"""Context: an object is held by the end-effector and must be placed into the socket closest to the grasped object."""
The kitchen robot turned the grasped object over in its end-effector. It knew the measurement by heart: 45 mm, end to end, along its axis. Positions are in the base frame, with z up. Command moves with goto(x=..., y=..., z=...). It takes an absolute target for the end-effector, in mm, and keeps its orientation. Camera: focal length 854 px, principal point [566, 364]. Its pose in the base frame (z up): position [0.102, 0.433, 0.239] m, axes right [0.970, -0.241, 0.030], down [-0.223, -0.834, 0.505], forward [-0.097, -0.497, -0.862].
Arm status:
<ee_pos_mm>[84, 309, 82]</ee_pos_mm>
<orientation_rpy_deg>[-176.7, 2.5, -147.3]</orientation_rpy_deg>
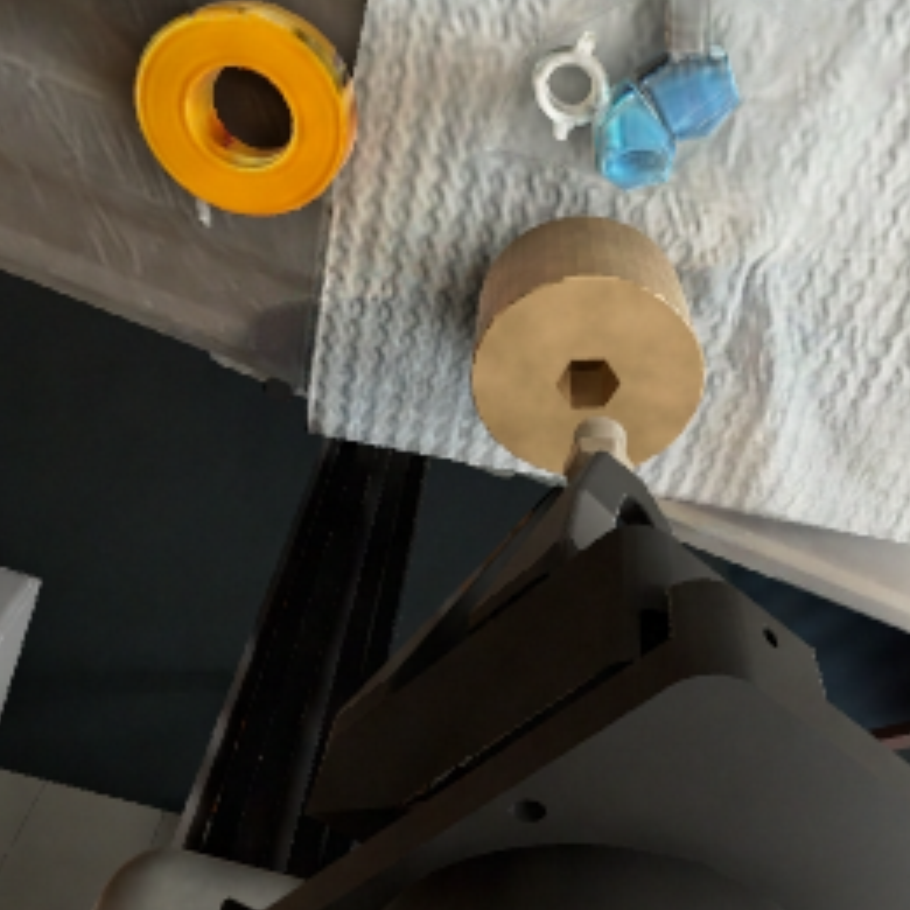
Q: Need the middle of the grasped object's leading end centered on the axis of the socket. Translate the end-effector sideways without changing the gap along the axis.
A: goto(x=83, y=315, z=82)
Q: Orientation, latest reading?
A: [-176.7, 2.5, -147.3]
